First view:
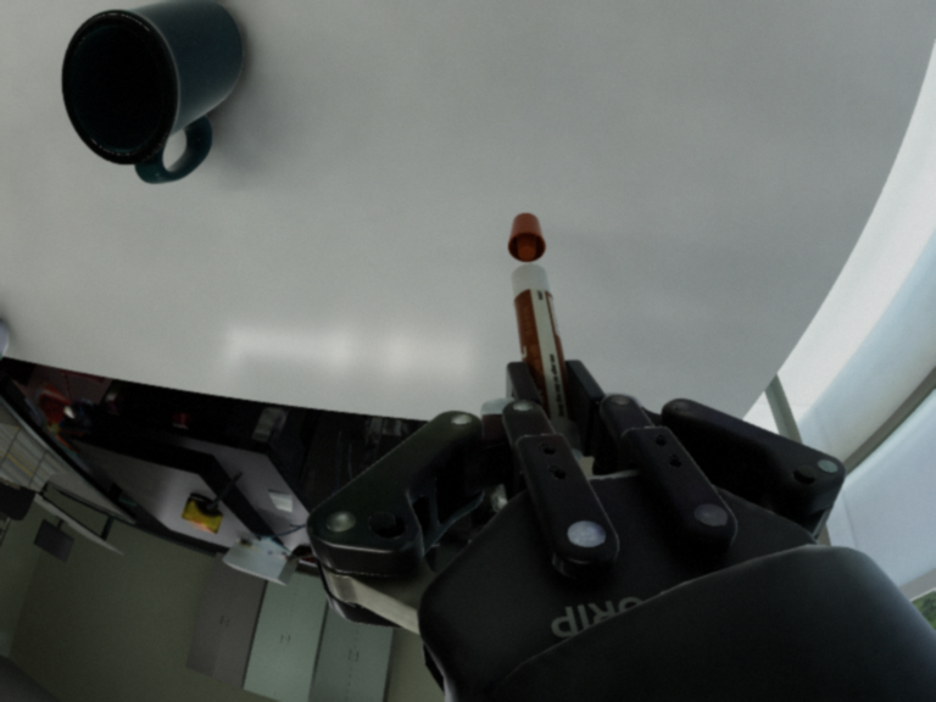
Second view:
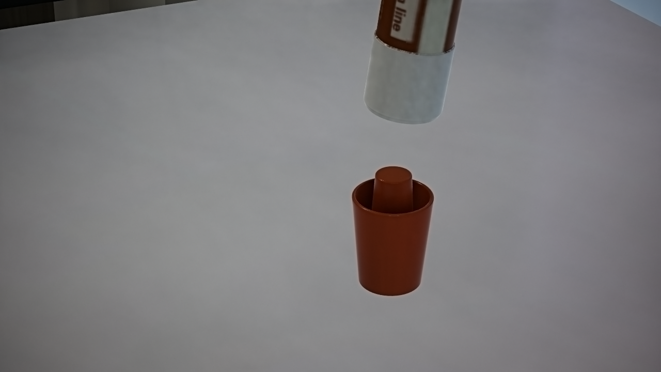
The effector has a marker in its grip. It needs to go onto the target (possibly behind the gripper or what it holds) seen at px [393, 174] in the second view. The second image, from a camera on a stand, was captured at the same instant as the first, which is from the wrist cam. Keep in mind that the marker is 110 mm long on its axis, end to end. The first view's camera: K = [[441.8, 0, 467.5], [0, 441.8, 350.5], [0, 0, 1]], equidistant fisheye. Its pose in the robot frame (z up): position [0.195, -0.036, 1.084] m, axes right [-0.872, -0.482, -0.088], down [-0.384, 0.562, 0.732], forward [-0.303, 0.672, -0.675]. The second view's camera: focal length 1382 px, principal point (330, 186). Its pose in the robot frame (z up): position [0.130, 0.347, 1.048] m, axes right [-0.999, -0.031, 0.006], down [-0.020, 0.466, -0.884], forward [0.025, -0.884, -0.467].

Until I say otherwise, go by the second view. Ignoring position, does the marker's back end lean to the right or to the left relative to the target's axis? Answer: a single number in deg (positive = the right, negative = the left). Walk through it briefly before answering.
Leading end at (402, 107)
20 mm back along its center line: (416, 24)
If it were straight, that would be at (405, 23)
The difference has a component of 11.8 px to the right
At about 4.66 px/mm, that's 11.8 / 4.66 = 2.5 mm
Its back end leans asin(2.5 / 20) = 7° that way, so its leading end points to the left
Final answer: 7
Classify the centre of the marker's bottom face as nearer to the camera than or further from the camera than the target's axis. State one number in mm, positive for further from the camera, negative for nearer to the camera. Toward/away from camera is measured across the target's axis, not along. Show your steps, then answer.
The second view: leading end at (402, 107), target at (393, 174)
The first view: leading end at (528, 277), target at (527, 253)
Let g be the gap along the axis, d the offset away from the second view's camera, and s the offset to the right in the second view
s ≈ 1.5 mm
In the second view it looks 14.7 mm out along the axis: 0.89 g + 0.46 d = 14.7
In the first view it looks 11.0 mm out along the axis: 0.57 g - 0.66 d + 0.49 s = 11.0
Solving: g = 17.0 mm, d = -0.9 mm
Final answer: -0.9
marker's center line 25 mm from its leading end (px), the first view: (535, 316)
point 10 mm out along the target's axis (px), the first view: (527, 265)
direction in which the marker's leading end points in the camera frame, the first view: [-0.02, -0.78, 0.63]
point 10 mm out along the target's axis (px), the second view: (394, 134)
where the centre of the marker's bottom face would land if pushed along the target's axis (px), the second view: (400, 176)
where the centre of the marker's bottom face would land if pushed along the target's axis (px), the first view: (528, 256)
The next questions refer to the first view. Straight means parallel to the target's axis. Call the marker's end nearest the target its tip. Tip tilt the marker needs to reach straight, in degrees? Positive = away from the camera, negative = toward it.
+4°
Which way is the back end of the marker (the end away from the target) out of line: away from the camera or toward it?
Away from the camera
